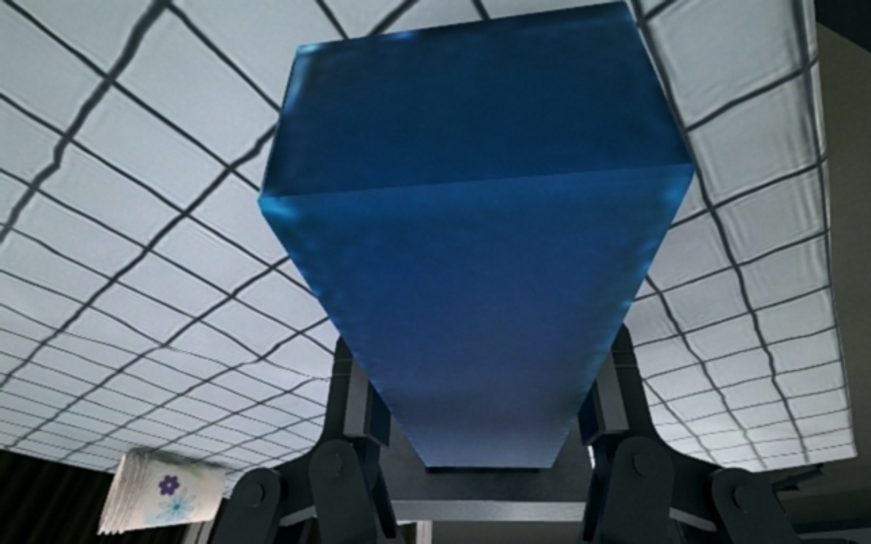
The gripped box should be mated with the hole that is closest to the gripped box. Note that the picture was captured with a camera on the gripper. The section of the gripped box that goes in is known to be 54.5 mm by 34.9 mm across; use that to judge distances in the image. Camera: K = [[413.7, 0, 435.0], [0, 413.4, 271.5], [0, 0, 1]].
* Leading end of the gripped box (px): (484,425)

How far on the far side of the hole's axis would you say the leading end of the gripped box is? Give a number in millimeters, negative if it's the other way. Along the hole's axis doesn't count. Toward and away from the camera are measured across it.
-3.2

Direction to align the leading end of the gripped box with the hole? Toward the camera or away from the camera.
Away
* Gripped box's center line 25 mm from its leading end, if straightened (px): (482,401)

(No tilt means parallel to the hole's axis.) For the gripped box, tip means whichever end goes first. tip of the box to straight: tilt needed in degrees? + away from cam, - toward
-6°

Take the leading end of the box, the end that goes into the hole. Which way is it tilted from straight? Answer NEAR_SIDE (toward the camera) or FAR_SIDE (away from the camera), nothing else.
FAR_SIDE

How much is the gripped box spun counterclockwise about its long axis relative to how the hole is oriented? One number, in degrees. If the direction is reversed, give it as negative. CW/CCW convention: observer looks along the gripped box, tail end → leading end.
-1
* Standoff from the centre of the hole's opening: 19.0 mm
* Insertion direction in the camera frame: [0.12, 0.66, 0.74]
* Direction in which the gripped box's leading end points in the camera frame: [0.12, 0.58, 0.80]
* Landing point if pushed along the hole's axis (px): (486,440)
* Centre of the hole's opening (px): (479,434)
